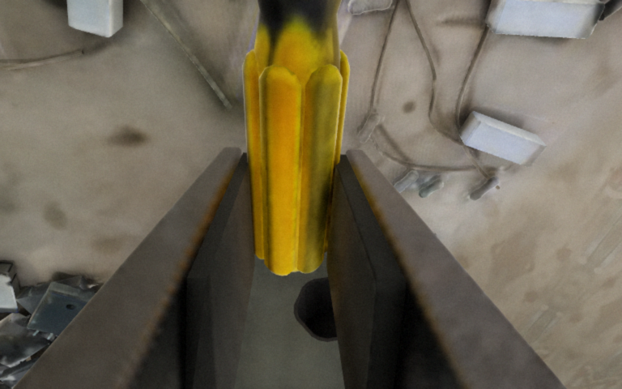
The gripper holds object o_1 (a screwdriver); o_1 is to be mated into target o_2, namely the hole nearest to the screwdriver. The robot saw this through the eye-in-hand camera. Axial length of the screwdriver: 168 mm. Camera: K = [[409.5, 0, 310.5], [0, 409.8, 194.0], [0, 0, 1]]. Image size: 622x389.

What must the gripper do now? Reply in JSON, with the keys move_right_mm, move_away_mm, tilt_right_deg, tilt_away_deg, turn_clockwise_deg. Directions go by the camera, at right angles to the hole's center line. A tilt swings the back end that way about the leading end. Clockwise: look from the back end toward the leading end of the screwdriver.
{"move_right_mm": 10.8, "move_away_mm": 3.0, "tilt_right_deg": -3, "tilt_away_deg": -2, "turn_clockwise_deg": 0}
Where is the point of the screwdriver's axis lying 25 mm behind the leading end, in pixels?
(293, 169)
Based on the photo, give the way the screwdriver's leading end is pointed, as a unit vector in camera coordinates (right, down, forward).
[-0.05, 0.78, 0.62]
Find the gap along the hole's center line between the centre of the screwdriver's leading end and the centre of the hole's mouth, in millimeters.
27
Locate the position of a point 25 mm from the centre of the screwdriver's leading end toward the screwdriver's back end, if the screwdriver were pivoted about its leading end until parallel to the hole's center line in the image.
(286, 172)
